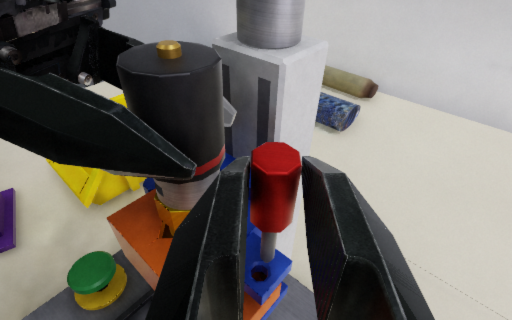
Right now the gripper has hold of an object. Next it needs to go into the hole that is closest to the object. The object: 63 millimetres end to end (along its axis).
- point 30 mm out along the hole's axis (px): x=261, y=229
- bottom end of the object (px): x=266, y=260
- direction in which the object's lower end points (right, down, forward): [-0.02, 0.74, 0.68]
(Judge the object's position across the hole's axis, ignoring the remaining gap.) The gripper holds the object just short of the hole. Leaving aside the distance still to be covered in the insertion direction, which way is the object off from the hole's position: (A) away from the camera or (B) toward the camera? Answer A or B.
A
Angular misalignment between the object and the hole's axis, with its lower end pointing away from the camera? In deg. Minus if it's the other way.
3
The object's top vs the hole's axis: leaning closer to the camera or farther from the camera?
closer
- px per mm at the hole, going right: 2.3
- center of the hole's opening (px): x=259, y=271
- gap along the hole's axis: 1.2 mm
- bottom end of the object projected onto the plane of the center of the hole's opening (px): x=266, y=262
